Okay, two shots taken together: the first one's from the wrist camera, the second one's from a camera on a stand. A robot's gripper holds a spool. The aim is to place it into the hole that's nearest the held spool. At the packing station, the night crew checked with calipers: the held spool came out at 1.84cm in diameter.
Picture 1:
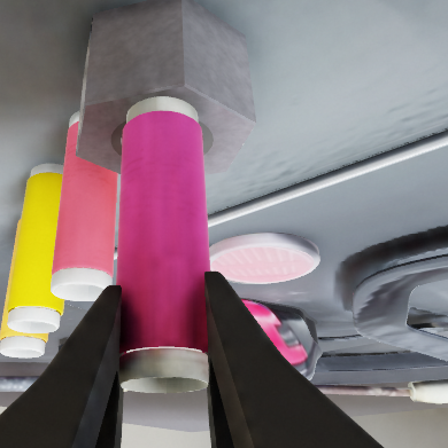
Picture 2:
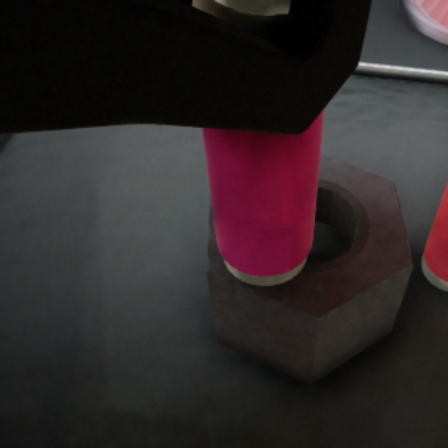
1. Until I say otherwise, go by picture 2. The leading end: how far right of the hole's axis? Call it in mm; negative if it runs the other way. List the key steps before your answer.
Leading end at [265, 252], hole at [310, 221]
Gap along the axis ≈ 0.9 mm
Pushed straight in, it lands at [265, 255]
Its miss has a component of 42.6 px left
Scale that way ≈ 4.78 px/mm
Offset = 42.6 / 4.78 = 8.9 mm
Final answer: -8.9
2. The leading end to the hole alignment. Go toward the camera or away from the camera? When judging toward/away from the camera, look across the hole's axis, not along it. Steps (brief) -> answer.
Picture 2: leading end at [265, 252], hole at [310, 221]
Picture 1: leading end at [162, 116], hole at [162, 141]
Let g be the gap along the axis, d the offset away from picture 2's camera, and s the offset to the right in picture 2
s ≈ -8.9 mm
In picture 2 it looks -7.0 mm out along the axis: 0.64 g + 0.77 d + 0.04 s = -7.0
In picture 1 it looks 0.0 mm across the axis (right is positive): 0.69 d - 0.73 s = 0.0
Solving: g = 0.9 mm, d = -9.4 mm
Final answer: Away
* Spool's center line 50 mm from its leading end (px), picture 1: [164, 340]
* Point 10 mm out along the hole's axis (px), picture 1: [162, 176]
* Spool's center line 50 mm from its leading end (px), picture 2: [261, 33]
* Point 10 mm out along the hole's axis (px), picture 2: [312, 190]
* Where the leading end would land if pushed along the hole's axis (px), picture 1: [162, 113]
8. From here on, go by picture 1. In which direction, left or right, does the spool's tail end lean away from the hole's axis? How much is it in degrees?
0°
